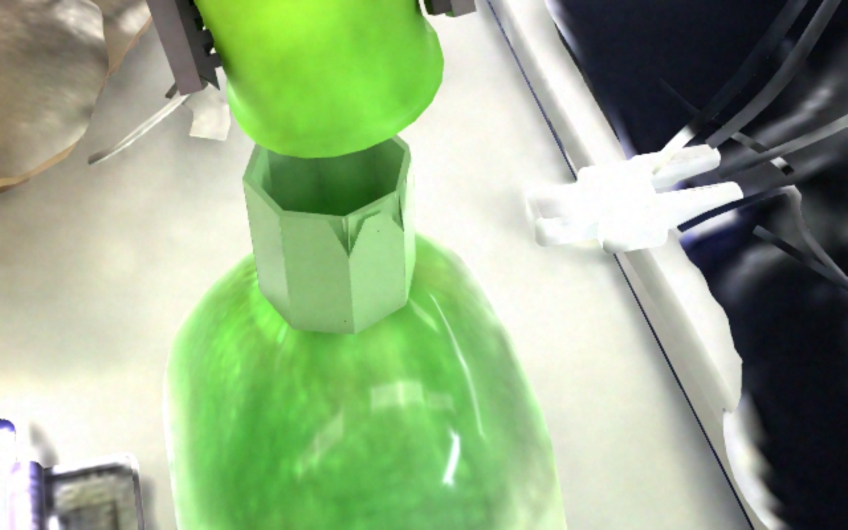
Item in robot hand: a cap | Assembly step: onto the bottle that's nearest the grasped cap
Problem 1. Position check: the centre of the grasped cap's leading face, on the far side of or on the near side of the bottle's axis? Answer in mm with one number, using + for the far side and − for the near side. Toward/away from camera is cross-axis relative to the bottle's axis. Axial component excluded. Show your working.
Lower end at x=336, y=80, bottle at x=328, y=163
Gap along the axis ≈ 17.3 mm
Pushed straight on, it lands at x=343, y=157
Its miss has a component of 4.2 px to the far side
Scale that way ≈ 3.69 px/mm
Offset = 4.2 / 3.69 = 1.1 mm
Final answer: 1.1
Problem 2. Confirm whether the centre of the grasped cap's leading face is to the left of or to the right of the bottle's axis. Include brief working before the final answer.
Lower end at x=336, y=80, bottle at x=328, y=163
Gap along the axis ≈ 17.3 mm
Pushed straight on, it lands at x=343, y=157
Its miss has a component of 15.2 px right
Scale that way ≈ 5.6 px/mm
Offset = 15.2 / 5.6 = 2.7 mm
Final answer: right
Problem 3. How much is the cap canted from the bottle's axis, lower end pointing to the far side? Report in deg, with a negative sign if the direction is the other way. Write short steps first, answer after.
Lower end at x=336, y=80
10 mm back along its center line: x=324, y=35
If it were straight, that would be at x=332, y=31
The difference has a component of 2.6 px to the near side
At about 3.6 px/mm, that's 2.6 / 3.6 = 0.7 mm
Its upper end leans asin(0.7 / 10) = 4° that way, so its lower end points to the far side
Final answer: 4
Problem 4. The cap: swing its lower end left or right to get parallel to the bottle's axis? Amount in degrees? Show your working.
Lower end at x=336, y=80
10 mm back along its center line: x=324, y=35
If it were straight, that would be at x=332, y=31
The difference has a component of 8.6 px left
At about 6.13 px/mm, that's 8.6 / 6.13 = 1.4 mm
Its upper end leans asin(1.4 / 10) = 8° that way, so its lower end points right
Final answer: 8 deg left
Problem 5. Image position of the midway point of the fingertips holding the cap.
x=326, y=45
